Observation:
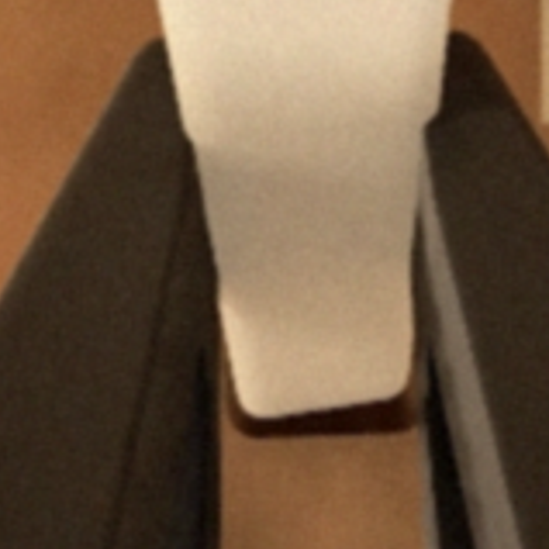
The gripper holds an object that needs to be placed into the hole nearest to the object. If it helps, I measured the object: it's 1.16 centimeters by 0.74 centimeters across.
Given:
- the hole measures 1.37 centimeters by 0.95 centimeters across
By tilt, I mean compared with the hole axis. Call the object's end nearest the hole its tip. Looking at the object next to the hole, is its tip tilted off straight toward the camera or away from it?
Its tip is tilted off away from the camera.

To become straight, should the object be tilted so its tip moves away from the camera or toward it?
It should be tilted so its tip moves toward the camera.

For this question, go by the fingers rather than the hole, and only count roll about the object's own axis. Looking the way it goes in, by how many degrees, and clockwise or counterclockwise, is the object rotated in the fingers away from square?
It's rotated 8° counterclockwise away from square.

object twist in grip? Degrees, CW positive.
-8°

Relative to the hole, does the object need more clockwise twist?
Yes.

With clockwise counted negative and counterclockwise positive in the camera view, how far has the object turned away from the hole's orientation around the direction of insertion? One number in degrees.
+7°

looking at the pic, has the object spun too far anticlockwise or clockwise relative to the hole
anticlockwise
